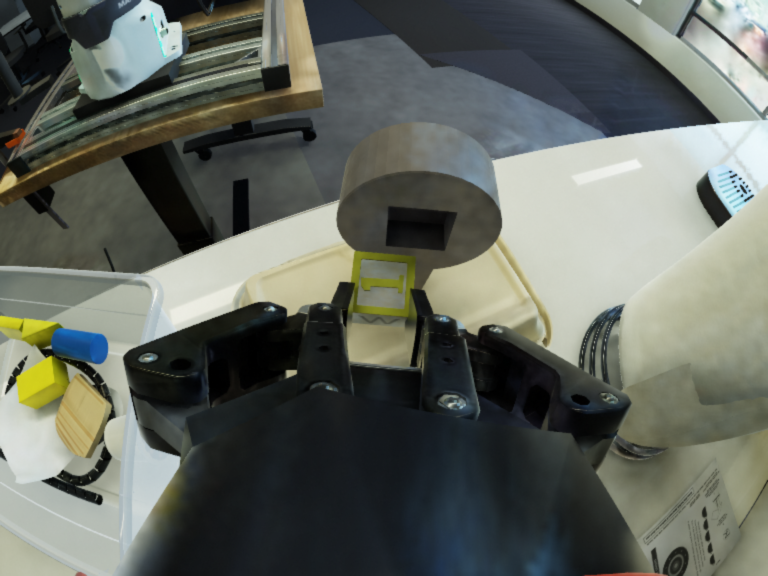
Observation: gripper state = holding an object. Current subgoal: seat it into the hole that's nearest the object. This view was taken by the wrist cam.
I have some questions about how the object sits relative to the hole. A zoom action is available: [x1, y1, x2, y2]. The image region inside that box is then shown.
[280, 170, 510, 400]
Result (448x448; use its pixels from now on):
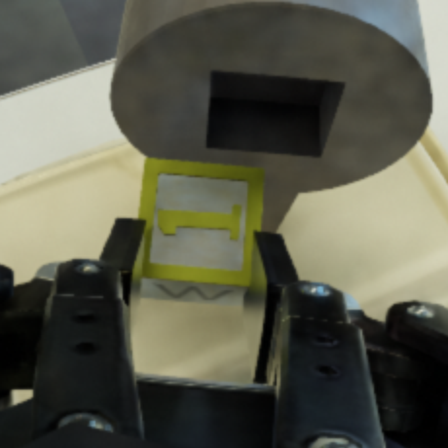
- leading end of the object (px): [202, 183]
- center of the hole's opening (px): [271, 117]
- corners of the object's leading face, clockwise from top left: [144, 157], [264, 168], [251, 205], [149, 196]
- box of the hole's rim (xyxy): [205, 70, 346, 157]
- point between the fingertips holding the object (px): [194, 267]
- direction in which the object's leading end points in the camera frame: [0.08, -0.96, 0.26]
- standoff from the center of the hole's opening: 11.8 mm
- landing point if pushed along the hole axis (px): [205, 145]
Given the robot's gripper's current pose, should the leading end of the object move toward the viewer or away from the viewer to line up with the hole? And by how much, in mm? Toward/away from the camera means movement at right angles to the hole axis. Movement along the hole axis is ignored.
toward, 14.6 mm
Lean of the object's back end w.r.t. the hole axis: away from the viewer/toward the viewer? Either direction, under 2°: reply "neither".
away
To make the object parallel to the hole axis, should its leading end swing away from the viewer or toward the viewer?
away
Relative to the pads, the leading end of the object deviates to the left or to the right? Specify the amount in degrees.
0°
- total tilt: 11°
